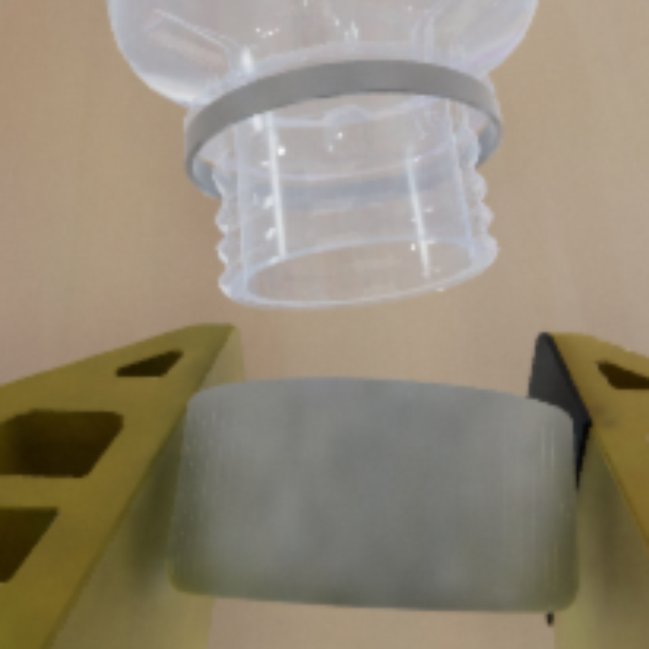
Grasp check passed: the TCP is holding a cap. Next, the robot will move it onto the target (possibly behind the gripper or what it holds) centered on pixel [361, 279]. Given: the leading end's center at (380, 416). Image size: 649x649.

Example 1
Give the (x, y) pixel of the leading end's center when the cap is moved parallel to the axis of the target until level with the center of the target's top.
(362, 270)
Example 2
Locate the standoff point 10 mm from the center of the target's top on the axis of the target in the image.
(373, 379)
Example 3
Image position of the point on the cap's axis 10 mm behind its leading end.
(374, 537)
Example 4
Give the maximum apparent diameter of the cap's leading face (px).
383 px
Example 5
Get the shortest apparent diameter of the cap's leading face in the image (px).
63 px
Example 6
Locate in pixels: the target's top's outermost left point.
(220, 298)
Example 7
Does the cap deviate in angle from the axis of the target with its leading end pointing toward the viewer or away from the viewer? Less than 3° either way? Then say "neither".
away
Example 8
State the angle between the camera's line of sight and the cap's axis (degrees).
81°
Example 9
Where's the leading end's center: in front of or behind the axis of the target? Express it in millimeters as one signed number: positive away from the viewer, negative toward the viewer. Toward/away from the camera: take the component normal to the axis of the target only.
-3.6
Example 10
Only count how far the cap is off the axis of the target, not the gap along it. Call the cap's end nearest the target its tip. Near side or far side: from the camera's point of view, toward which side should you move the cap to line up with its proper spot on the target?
Far side
